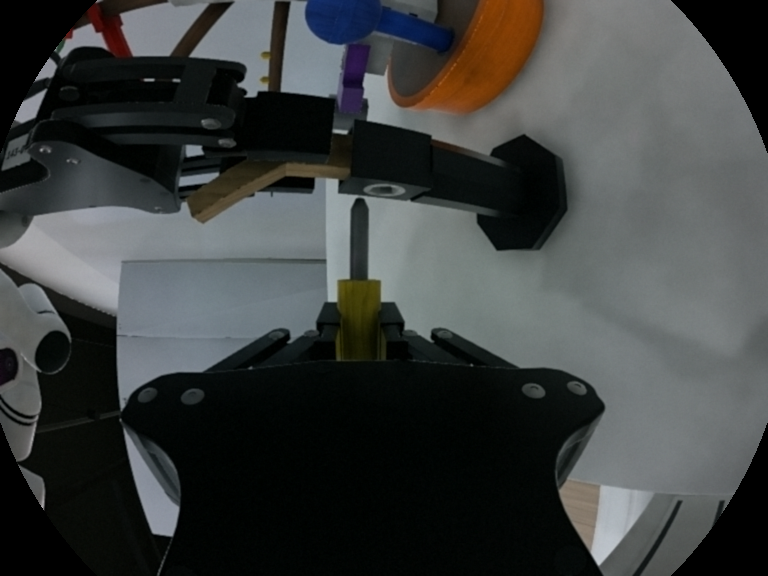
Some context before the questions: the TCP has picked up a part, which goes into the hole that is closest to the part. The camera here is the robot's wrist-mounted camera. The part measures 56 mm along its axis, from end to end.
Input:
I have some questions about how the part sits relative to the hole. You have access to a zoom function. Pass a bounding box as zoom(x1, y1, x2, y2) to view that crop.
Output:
zoom(290, 160, 410, 280)
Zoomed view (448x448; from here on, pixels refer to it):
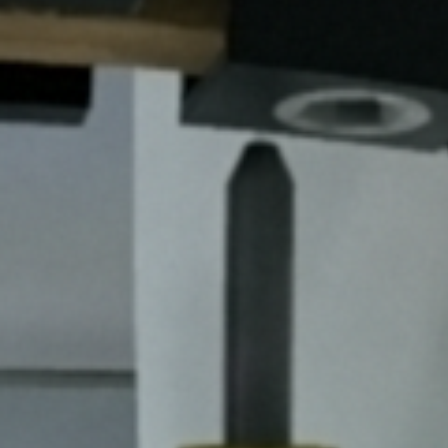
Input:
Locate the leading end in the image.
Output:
(261, 142)
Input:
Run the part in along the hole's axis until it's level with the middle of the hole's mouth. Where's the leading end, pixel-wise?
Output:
(261, 120)
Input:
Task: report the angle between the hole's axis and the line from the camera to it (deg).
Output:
73.4
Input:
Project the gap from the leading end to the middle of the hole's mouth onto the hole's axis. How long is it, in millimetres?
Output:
2 mm
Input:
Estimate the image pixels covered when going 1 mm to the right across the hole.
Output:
11.1
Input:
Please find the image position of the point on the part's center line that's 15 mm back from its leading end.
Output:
(258, 302)
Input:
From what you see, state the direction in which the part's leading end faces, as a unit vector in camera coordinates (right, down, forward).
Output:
[0.01, -1.00, -0.08]
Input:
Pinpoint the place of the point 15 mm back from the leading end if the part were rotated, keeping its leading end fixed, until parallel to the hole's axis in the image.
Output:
(255, 302)
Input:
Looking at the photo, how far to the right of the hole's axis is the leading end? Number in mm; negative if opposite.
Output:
-8
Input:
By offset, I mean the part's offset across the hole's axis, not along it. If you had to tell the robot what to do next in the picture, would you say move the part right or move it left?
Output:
I'd say move it right.
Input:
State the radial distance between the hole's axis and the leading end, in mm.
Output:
9
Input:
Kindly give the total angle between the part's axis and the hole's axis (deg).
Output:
1.5
